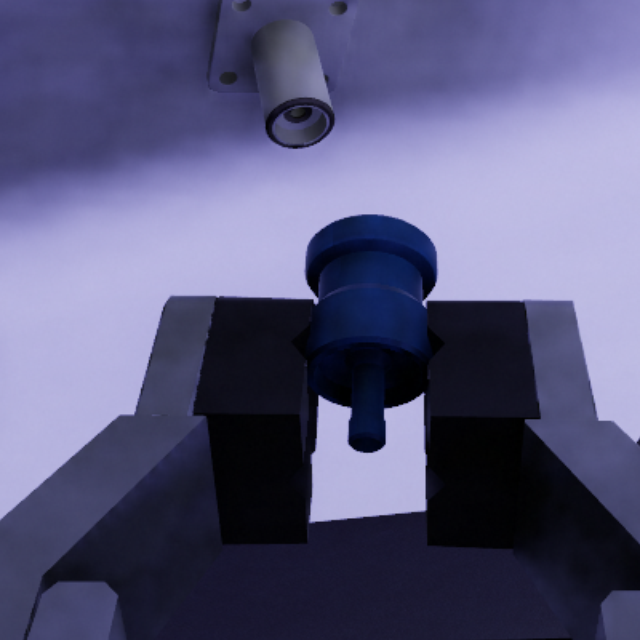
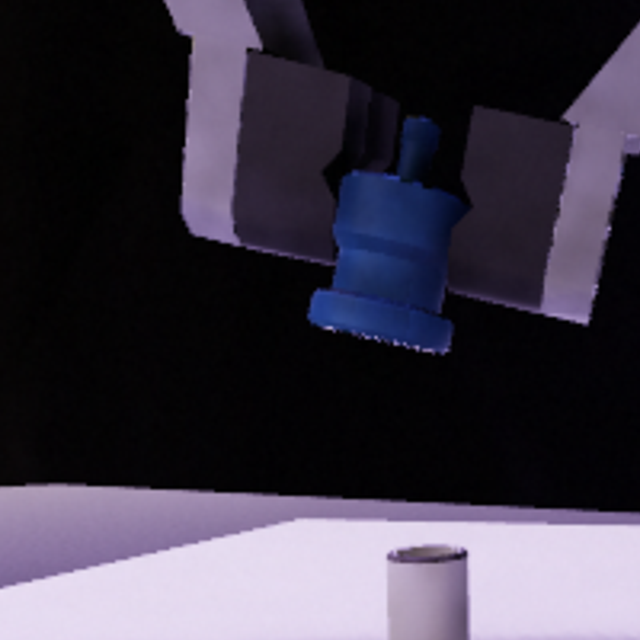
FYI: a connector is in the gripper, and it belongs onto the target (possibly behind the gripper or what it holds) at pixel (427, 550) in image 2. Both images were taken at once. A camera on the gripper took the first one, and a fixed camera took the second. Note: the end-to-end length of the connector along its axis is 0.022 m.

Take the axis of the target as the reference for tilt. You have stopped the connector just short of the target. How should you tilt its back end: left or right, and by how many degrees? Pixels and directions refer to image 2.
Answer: Left, 13°
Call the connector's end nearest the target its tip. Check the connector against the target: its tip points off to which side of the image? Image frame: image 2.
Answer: Left
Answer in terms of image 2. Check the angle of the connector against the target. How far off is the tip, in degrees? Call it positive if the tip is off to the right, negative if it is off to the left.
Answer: -13°
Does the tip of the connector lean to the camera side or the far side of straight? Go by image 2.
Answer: It leans to the far side, by 3°.
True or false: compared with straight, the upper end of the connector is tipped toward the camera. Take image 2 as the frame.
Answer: True
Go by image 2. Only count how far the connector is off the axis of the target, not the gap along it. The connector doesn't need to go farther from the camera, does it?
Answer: Yes, it does.
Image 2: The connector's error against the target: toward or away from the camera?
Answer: Toward
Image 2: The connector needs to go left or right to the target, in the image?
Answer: Right
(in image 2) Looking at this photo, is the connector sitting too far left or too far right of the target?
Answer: It's sitting too far left.
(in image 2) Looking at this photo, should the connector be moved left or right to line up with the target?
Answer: It should be moved right.
